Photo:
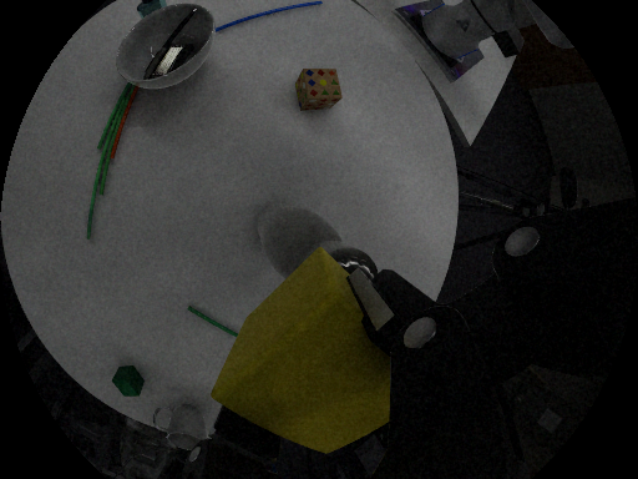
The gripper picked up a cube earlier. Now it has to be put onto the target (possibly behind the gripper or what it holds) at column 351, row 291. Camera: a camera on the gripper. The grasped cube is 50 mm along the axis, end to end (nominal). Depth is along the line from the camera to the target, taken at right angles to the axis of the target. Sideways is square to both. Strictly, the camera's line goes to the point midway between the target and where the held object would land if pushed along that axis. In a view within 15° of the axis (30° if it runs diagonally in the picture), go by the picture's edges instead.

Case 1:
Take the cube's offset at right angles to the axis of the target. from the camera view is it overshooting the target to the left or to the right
to the left

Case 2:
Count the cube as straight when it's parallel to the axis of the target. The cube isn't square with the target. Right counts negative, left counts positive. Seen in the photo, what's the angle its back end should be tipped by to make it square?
-10°

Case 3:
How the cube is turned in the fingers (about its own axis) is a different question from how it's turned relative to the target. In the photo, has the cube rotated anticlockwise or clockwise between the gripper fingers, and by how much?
It has rotated 2° anticlockwise between the fingers.

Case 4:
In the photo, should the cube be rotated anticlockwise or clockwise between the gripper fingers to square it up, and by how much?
It should be rotated 2° clockwise between the fingers.

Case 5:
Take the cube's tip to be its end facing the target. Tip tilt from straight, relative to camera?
11° away from the camera.

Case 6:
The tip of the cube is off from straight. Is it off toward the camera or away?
away

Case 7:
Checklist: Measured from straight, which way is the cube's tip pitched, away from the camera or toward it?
The tip is pitched 11° away from the camera.
